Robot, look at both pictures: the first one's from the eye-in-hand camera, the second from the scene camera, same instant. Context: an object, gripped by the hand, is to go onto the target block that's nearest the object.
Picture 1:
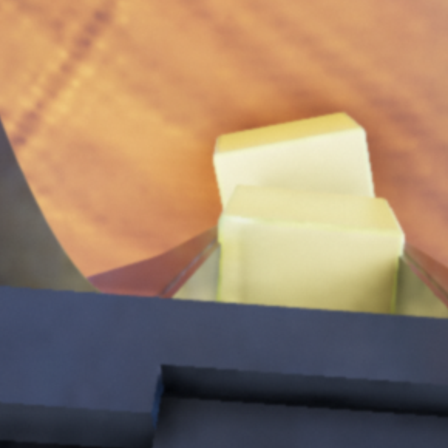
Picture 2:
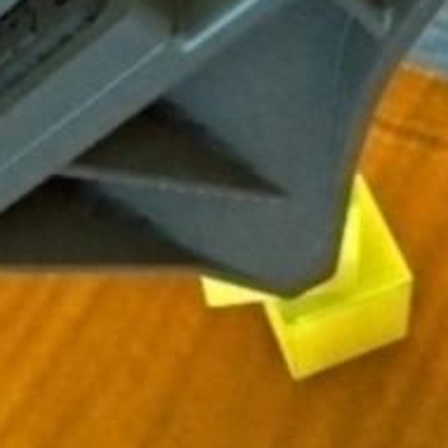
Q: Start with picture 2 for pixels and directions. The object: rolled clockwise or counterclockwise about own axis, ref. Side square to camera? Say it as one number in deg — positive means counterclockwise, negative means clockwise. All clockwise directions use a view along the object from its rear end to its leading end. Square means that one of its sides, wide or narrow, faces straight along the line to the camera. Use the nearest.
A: -0.2
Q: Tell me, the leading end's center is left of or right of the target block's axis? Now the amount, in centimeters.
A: Left, 0.95 cm
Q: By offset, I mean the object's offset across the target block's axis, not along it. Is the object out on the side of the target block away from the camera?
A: No
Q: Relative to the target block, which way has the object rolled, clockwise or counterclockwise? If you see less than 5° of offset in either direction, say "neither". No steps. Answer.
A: Clockwise
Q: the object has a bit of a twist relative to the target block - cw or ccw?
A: cw
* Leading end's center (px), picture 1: (304, 269)
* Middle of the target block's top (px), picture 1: (301, 213)
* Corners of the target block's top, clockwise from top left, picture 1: (210, 154), (364, 125), (387, 269), (240, 297)
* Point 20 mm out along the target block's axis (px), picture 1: (309, 238)
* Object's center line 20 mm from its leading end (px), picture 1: (304, 300)
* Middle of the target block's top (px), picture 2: (325, 245)
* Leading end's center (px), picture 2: (279, 240)
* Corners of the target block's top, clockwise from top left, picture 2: (237, 213), (360, 170), (416, 279), (286, 328)
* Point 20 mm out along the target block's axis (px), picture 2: (321, 195)
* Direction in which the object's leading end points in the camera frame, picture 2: [0.01, 0.55, 0.83]
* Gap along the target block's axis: 0.64 cm
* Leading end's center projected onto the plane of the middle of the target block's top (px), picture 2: (281, 255)
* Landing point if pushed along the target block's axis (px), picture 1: (302, 260)
